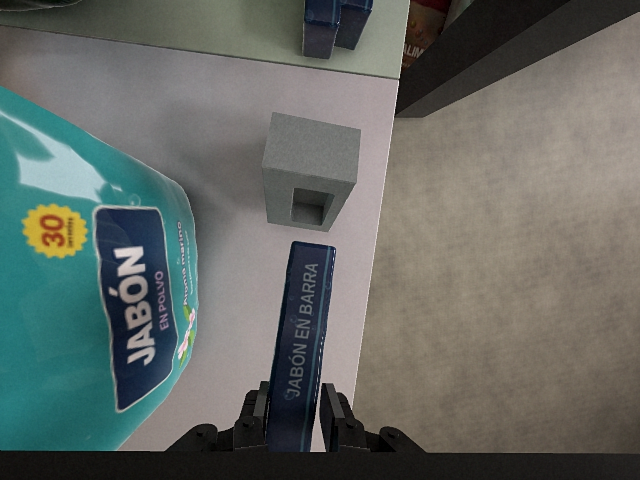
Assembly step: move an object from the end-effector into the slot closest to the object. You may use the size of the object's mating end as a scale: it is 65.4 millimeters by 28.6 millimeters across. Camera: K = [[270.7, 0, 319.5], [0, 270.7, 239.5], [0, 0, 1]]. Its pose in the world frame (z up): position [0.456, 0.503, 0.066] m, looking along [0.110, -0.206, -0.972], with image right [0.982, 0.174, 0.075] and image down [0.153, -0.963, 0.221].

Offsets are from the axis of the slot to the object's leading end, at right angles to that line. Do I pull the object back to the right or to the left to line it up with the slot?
left
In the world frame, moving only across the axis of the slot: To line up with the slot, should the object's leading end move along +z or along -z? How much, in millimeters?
Hard to tell from this view: probably between 18.0 mm -z and 8.0 mm -z. A closer look or another angle would help.
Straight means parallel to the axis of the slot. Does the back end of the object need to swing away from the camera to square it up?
No
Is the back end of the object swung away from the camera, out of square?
Yes
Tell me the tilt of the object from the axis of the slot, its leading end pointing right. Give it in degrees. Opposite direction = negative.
1
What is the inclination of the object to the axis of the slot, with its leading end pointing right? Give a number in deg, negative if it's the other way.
1
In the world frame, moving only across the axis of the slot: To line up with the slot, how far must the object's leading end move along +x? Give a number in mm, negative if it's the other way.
-3.3
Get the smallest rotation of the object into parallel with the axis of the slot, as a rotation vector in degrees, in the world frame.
[-9, 0, 0]
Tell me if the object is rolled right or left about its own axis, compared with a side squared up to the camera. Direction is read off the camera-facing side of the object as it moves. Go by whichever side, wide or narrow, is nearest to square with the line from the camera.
right
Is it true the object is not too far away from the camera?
Yes
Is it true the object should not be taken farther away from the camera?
No
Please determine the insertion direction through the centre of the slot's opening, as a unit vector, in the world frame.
[0.00, 0.87, -0.49]
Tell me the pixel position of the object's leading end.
x=310, y=247
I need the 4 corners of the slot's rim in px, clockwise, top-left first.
x=293, y=186, x=336, y=194, x=321, y=226, x=289, y=220
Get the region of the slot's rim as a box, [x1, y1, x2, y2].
[289, 186, 336, 226]
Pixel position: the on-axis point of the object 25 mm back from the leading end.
x=305, y=282
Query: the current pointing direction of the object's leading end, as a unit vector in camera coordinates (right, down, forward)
[0.14, -0.98, 0.14]
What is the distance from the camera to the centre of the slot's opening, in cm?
22.3 cm
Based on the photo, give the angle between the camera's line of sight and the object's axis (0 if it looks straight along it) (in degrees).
84
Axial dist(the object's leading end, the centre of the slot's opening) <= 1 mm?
no
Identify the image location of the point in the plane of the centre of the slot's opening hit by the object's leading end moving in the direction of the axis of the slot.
x=316, y=200
